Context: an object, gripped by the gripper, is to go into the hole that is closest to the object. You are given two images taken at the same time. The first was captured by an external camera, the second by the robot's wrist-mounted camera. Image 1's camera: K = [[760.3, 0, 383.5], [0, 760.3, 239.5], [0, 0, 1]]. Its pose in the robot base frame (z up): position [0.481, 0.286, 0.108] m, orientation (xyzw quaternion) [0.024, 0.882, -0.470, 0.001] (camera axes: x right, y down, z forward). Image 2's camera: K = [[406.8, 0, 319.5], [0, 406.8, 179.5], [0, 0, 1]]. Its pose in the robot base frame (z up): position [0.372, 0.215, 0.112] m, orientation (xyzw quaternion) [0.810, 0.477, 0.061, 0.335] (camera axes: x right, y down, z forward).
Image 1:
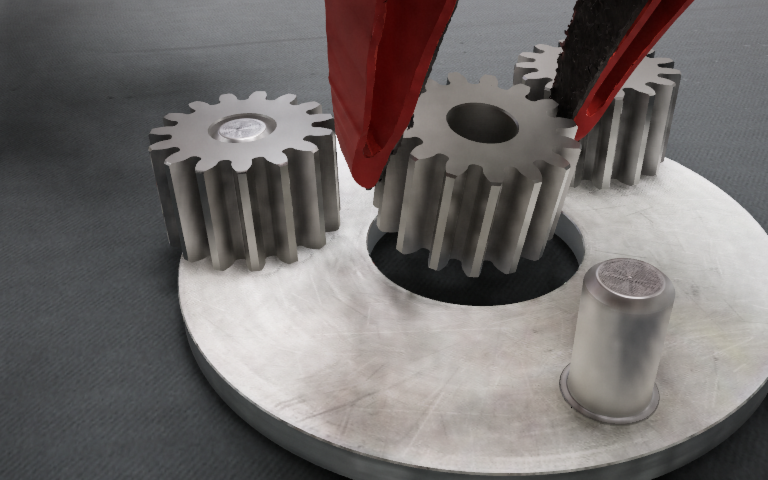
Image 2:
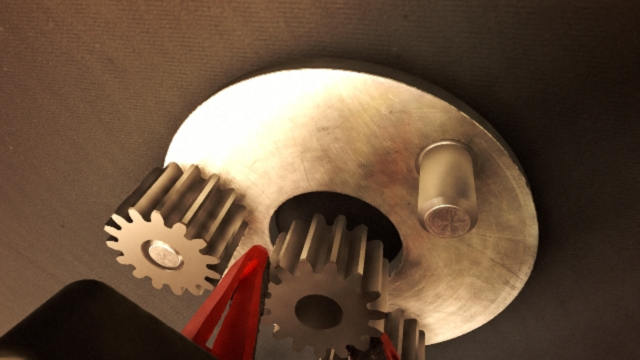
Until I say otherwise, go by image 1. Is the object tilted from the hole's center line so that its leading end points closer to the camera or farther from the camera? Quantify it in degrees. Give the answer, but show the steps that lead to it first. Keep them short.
Leading end at x=462, y=214
20 mm back along its center line: x=477, y=144
If it were straight, that would be at x=465, y=137
The difference has a component of 5.1 px closer to the camera
At about 2.06 px/mm, that's 5.1 / 2.06 = 2.5 mm
Its tail end leans asin(2.5 / 20) = 7° that way, so its leading end points farther from the camera
Final answer: 7 deg farther
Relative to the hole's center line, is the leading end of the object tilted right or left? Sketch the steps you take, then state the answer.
Leading end at x=462, y=214
20 mm back along its center line: x=477, y=144
If it were straight, that would be at x=465, y=137
The difference has a component of 12.3 px right
At about 4.61 px/mm, that's 12.3 / 4.61 = 2.7 mm
Its tail end leans asin(2.7 / 20) = 8° that way, so its leading end points left
Final answer: Left
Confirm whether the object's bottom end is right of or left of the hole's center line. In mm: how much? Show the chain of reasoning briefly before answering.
Leading end at x=462, y=214, hole at x=474, y=238
Gap along the axis ≈ 5.5 mm
Pushed straight in, it lands at x=462, y=234
Its miss has a component of 12.2 px left
Scale that way ≈ 4.24 px/mm
Offset = 12.2 / 4.24 = 2.9 mm
Final answer: 2.9 mm left
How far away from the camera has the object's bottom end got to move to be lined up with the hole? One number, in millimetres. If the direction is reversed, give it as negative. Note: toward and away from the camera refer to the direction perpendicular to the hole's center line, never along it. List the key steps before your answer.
Image 1: leading end at x=462, y=214, hole at x=474, y=238
Image 2: leading end at x=330, y=261, hole at x=333, y=244
Let g be the gap along the axis, d the offset away from image 1's camera, and s the offset to the right in image 1
s ≈ -2.9 mm
In image 1 it looks 5.3 mm out along the axis: 0.83 g + 0.55 d + 0.01 s = 5.3
In image 2 it looks 0.4 mm across the axis (right is positive): -0.83 d - 0.55 s = 0.4
Solving: g = 5.5 mm, d = 1.4 mm
Final answer: -1.4
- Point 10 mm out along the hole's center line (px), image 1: x=475, y=201
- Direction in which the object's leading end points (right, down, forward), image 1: [-0.09, 0.74, 0.66]
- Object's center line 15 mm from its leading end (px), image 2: x=324, y=289
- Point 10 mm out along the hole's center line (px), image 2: x=328, y=264
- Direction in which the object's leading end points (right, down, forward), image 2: [0.16, -0.46, 0.87]
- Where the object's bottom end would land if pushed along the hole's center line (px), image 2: x=333, y=250
